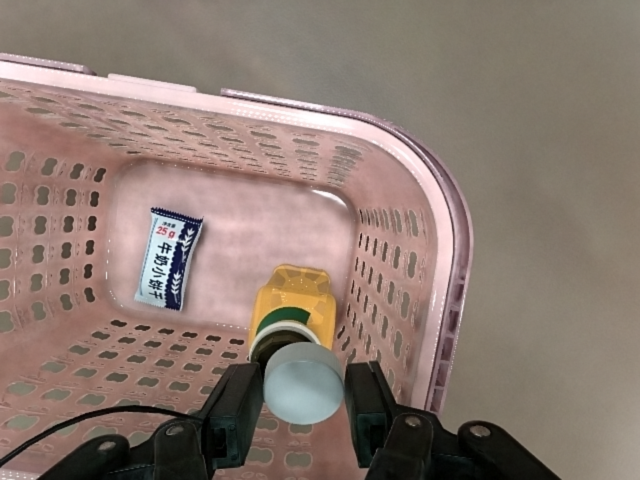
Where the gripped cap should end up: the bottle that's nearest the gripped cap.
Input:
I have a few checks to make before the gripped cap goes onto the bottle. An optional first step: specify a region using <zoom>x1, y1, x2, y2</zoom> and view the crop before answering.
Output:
<zoom>210, 280, 380, 450</zoom>
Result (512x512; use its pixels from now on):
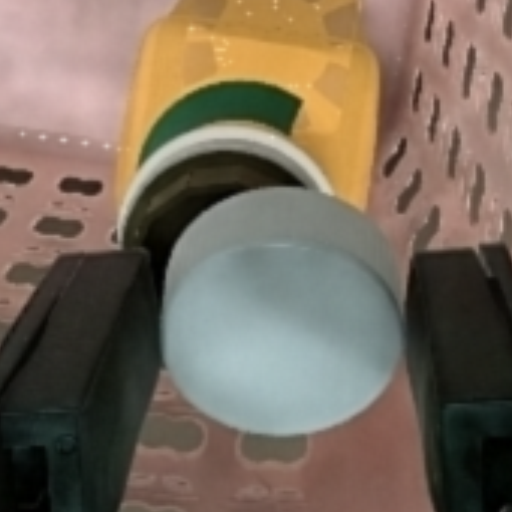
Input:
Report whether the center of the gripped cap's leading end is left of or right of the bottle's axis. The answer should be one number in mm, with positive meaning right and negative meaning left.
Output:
10.6
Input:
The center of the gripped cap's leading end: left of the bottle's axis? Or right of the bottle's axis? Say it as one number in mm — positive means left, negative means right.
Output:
-10.6
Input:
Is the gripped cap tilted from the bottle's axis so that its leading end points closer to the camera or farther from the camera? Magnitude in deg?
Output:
13° closer
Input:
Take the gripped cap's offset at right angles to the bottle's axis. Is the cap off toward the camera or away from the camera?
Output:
toward the camera
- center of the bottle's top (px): (222, 275)
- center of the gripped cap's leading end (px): (284, 285)
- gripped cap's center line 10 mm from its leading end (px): (282, 331)
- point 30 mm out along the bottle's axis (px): (199, 381)
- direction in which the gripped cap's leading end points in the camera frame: [-0.02, -0.31, 0.95]
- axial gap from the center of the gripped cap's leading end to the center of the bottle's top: 5.8 mm
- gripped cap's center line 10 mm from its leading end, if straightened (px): (281, 318)
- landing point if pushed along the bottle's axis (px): (285, 268)
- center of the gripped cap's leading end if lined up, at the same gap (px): (218, 292)
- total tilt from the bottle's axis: 13°
